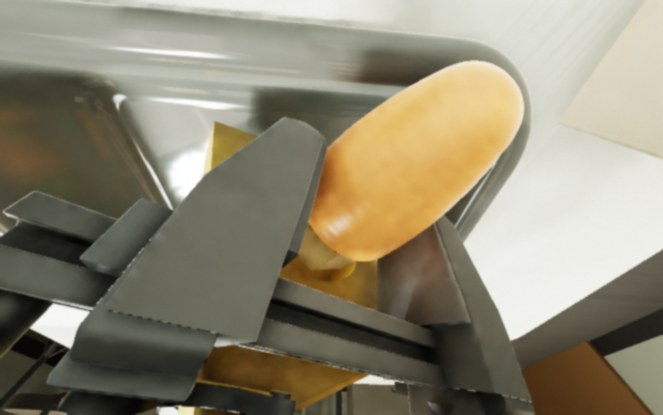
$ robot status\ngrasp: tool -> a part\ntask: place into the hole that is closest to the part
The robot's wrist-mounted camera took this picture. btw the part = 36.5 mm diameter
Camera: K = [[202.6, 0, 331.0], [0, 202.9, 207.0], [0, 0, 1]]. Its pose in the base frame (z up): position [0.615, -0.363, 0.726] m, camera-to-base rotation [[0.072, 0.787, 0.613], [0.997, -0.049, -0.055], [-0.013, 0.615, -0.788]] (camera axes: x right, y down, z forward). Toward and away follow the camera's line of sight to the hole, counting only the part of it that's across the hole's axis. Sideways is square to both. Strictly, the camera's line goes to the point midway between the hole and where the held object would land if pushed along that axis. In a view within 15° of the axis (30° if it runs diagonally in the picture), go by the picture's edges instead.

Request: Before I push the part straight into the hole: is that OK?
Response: No. Swing the part's rear end 7 degrees to the left and 13 degrees away from the viewer, pivoting on its leading end. Shift the part 3 mm away from the viewer. Then guide it straight in.

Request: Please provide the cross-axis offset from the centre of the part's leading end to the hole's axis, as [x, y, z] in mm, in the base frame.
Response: [0.5, 0.7, -3.0]

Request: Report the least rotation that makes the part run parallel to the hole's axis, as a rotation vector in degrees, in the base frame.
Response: [-9, -12, 1]

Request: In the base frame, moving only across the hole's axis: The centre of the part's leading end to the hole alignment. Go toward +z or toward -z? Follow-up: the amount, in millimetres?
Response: 3 mm -z

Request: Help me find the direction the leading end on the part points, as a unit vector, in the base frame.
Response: [0.77, -0.58, -0.26]

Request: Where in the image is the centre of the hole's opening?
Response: (317, 234)

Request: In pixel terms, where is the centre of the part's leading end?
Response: (320, 232)

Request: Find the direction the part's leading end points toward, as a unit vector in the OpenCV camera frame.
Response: [-0.52, 0.47, 0.71]

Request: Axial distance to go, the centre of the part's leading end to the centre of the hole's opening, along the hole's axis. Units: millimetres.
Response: 5 mm

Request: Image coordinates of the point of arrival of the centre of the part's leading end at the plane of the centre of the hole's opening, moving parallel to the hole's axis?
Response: (314, 239)

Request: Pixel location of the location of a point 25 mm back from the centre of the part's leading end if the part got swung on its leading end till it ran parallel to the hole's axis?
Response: (356, 187)

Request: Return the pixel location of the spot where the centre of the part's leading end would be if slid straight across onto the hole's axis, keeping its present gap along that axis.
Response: (322, 228)

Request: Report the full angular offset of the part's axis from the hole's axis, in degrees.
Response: 15
